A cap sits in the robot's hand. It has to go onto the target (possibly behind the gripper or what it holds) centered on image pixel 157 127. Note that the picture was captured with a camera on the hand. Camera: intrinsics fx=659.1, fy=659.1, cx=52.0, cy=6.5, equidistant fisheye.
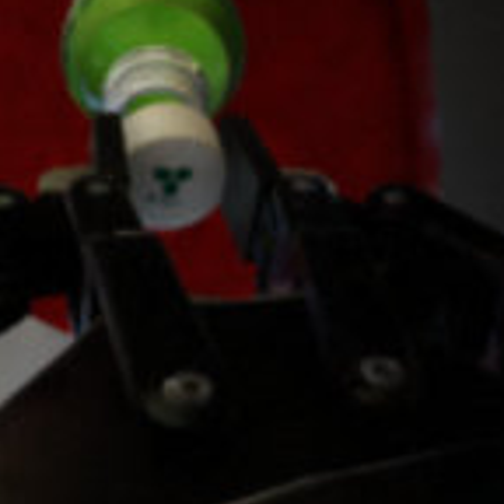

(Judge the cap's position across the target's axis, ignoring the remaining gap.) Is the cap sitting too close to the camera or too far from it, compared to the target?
Too far
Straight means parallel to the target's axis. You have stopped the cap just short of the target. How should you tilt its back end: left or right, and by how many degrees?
Left, 5°
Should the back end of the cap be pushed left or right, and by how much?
Left, 5°
